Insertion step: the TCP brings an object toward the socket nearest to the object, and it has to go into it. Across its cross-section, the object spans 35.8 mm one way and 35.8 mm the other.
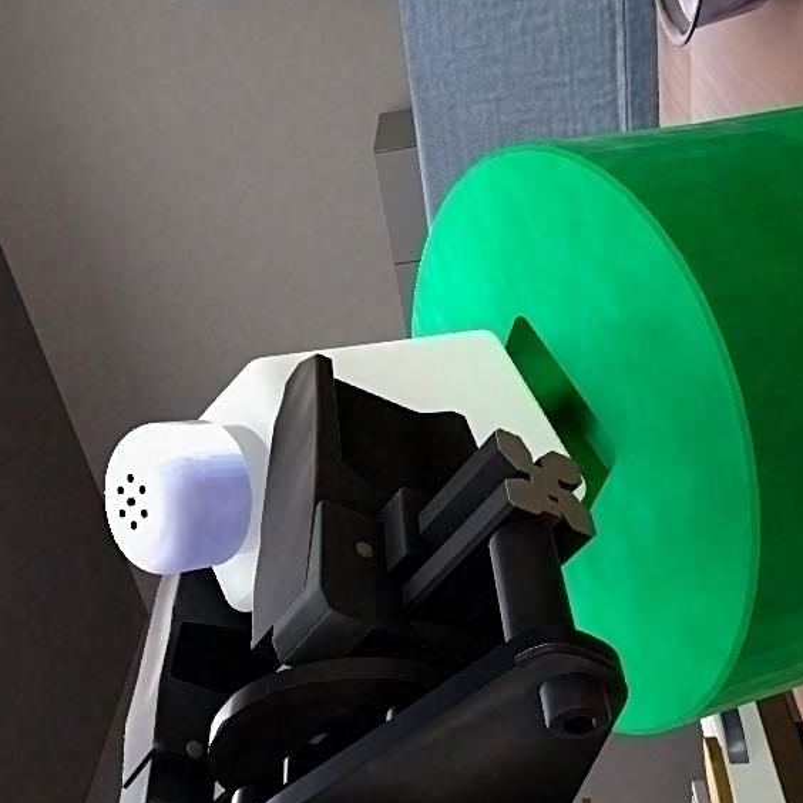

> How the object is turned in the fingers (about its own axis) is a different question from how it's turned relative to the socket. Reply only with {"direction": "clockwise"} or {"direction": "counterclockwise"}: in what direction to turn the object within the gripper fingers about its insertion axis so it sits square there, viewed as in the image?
{"direction": "counterclockwise"}
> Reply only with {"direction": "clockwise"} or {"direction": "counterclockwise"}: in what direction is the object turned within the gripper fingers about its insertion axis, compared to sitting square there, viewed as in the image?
{"direction": "clockwise"}
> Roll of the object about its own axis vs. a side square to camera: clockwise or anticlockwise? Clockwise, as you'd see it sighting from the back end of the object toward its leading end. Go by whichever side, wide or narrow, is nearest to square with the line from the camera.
Anticlockwise
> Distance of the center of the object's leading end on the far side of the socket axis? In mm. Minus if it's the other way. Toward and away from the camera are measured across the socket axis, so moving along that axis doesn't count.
-3.5
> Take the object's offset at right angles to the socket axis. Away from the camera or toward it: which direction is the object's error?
Toward the camera.
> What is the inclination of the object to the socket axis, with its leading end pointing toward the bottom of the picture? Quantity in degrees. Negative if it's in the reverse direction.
4
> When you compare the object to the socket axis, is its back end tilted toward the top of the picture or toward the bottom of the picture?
Up
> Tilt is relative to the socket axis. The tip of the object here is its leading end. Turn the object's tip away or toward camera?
toward
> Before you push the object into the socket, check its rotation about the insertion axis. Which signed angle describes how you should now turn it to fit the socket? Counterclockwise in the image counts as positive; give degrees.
+11°
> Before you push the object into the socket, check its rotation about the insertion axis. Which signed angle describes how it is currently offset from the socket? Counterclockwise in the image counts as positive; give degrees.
-11°
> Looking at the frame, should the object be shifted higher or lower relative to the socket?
Higher
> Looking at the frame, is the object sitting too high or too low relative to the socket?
Too low
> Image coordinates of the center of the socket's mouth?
(538, 441)
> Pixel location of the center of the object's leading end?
(479, 458)
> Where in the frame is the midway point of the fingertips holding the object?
(303, 473)
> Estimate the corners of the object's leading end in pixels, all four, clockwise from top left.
(383, 431), (495, 325), (596, 491), (464, 585)
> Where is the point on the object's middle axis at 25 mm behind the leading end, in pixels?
(386, 470)
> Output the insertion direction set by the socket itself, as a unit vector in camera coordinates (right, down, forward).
[0.94, -0.18, 0.29]
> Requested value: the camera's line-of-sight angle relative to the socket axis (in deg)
60°
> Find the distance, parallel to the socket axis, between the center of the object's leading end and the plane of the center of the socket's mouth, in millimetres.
14.8 mm
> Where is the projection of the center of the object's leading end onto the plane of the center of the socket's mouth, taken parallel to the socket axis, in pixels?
(548, 443)
